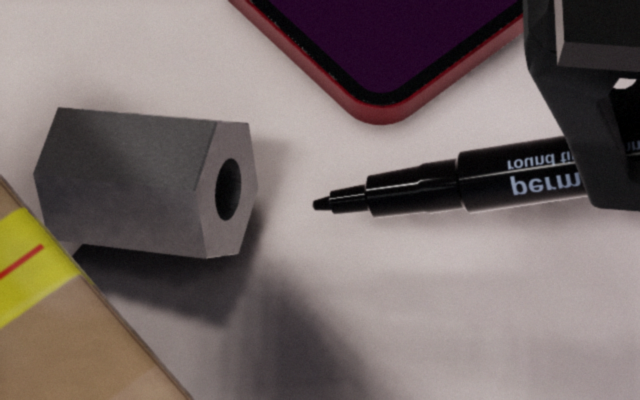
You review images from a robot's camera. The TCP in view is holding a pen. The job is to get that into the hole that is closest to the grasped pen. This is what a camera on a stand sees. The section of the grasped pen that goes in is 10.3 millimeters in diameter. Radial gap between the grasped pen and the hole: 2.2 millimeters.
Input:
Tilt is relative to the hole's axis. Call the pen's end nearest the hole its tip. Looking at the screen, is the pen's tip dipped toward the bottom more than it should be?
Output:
Yes
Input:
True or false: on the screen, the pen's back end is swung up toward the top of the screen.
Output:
True
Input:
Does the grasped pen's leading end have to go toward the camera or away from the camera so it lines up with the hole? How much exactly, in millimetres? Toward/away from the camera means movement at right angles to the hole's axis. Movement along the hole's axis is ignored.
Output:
3.1 mm toward
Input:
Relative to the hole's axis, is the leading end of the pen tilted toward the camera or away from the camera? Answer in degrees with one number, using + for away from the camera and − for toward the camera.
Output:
-4
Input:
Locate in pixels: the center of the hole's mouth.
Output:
(228, 189)
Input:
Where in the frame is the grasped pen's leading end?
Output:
(310, 206)
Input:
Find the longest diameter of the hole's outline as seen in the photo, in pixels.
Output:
62
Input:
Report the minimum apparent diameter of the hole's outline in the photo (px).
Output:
25
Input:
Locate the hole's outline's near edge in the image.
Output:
(215, 188)
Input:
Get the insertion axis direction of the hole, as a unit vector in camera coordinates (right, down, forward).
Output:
[-0.93, -0.10, 0.35]
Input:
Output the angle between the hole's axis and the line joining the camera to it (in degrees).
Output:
66
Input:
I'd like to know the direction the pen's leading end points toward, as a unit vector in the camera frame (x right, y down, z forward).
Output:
[-0.95, 0.15, 0.28]
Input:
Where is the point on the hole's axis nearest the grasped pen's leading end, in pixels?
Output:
(306, 197)
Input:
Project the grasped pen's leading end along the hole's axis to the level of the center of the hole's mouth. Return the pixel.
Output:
(232, 197)
